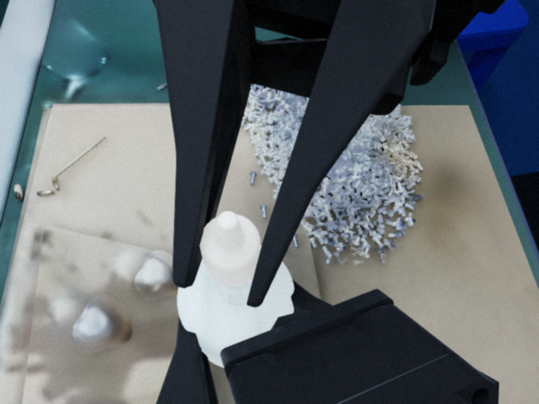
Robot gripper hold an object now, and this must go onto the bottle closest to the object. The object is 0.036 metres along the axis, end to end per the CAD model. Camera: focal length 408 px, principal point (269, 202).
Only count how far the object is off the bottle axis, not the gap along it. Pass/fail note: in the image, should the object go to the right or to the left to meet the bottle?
To the right

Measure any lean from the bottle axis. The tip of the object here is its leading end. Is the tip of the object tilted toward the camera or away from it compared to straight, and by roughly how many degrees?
Away from the camera, 5.7°

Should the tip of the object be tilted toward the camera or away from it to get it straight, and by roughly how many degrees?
Toward the camera, 5.7°

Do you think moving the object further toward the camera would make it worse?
No
